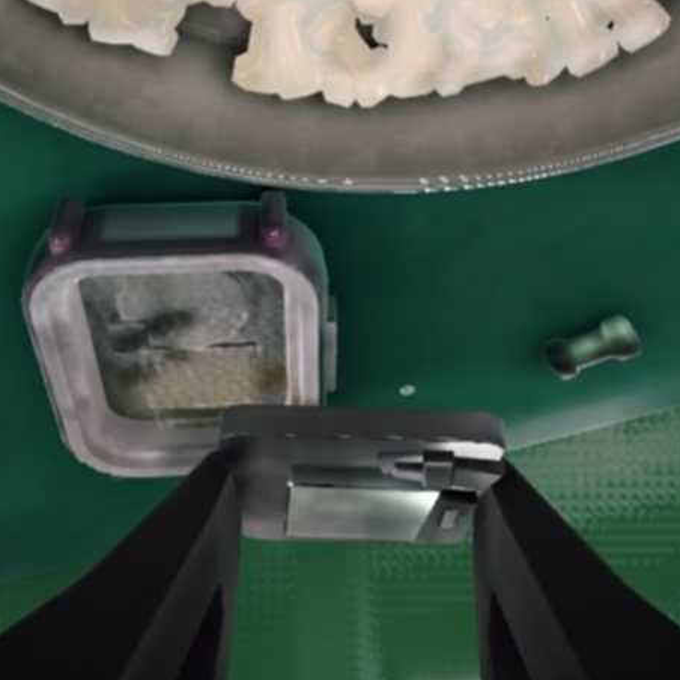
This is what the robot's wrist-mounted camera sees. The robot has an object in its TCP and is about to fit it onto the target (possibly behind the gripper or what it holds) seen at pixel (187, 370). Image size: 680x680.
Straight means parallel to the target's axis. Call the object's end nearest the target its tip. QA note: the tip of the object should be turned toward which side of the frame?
Left
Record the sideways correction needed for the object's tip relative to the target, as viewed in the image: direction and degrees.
Left, 5°
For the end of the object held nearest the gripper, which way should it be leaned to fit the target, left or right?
right
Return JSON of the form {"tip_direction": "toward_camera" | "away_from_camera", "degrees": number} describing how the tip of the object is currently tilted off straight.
{"tip_direction": "toward_camera", "degrees": 14}
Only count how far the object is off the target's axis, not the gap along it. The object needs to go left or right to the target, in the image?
Left
